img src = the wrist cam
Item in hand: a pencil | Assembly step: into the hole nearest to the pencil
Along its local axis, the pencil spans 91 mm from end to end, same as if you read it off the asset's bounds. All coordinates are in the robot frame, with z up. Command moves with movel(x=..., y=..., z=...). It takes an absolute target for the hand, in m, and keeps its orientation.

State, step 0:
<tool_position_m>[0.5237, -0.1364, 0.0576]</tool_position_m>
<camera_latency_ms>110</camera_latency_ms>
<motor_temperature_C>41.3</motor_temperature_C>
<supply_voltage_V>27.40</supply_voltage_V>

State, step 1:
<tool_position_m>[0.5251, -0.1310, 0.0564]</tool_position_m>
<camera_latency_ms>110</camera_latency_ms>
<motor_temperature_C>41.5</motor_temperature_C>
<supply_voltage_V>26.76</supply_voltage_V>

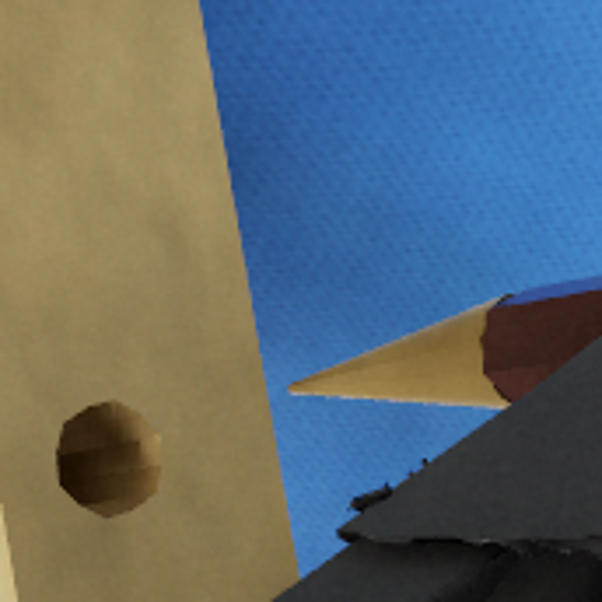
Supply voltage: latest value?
26.76 V
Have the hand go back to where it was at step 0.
movel(x=0.5237, y=-0.1364, z=0.0576)
